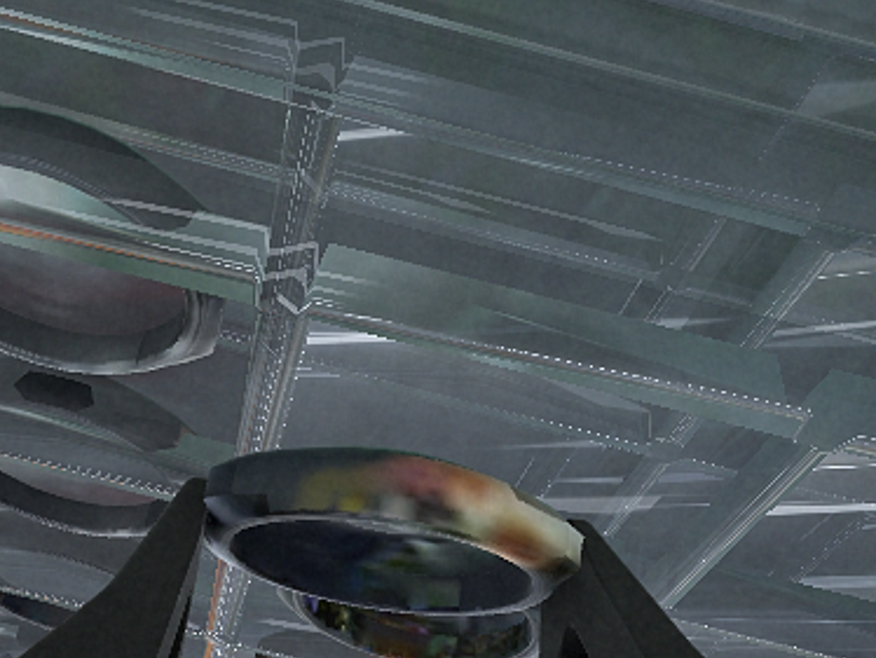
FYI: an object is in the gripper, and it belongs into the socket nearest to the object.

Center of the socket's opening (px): x=492, y=476
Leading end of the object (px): x=390, y=492
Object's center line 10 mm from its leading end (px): x=380, y=562
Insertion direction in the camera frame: [0.19, -0.78, 0.59]
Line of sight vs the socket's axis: 60 deg
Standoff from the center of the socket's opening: 6.9 mm
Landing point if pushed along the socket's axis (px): x=398, y=451
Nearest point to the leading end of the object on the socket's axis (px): x=486, y=518

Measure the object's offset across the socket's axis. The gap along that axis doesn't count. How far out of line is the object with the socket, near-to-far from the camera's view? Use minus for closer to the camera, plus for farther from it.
-2.3 mm

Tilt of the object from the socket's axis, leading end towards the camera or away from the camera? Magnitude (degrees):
10 deg towards

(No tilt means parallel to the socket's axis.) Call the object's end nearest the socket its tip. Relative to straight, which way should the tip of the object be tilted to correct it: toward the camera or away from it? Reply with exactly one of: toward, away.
away

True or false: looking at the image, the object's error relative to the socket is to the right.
False

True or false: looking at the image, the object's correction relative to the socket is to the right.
True
